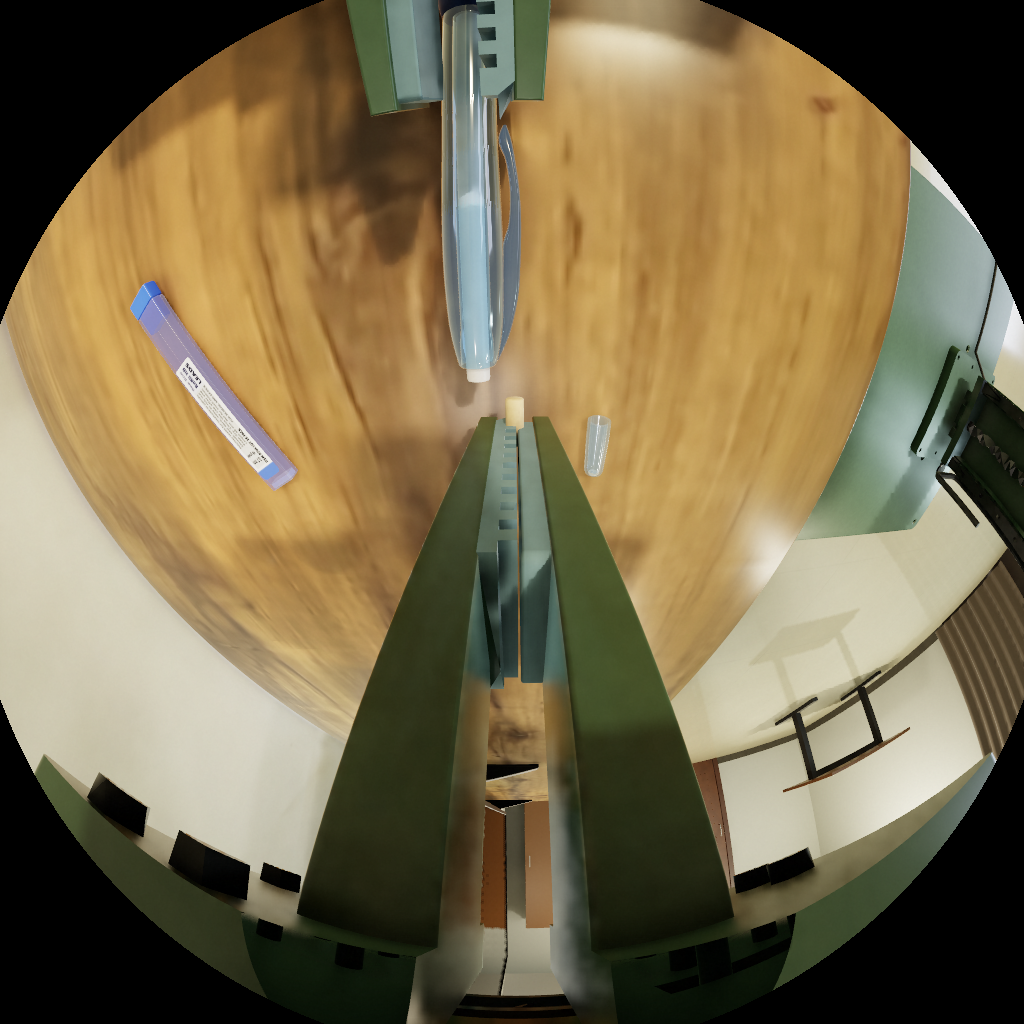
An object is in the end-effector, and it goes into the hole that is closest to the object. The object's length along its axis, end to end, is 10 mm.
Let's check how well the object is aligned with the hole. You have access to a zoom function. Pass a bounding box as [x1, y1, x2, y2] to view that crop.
[450, 340, 610, 500]
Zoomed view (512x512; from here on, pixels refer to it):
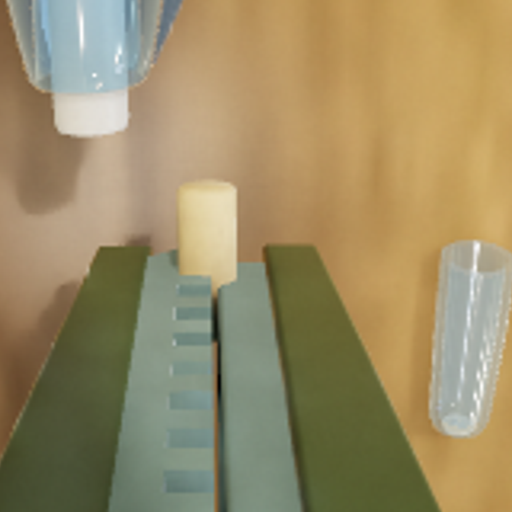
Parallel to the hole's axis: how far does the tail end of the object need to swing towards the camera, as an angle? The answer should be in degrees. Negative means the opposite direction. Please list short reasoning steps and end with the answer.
Leading end at (206, 185)
10 mm back along its center line: (208, 342)
If it were straight, that would be at (209, 333)
The difference has a component of 10.1 px closer to the camera
At about 7.19 px/mm, that's 10.1 / 7.19 = 1.4 mm
Its tail end leans asin(1.4 / 10) = 8° that way, so its leading end points farther from the camera
=> -8
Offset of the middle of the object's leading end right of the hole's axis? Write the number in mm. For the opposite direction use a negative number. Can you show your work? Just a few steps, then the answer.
Leading end at (206, 185), hole at (92, 125)
Gap along the axis ≈ 4.1 mm
Pushed straight in, it lands at (204, 120)
Its miss has a component of 113.1 px right
Scale that way ≈ 17.2 px/mm
Offset = 113.1 / 17.2 = 6.6 mm
=> 6.6
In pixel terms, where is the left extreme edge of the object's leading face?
(176, 186)
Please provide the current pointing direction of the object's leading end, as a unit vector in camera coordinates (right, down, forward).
[-0.02, -0.87, -0.48]
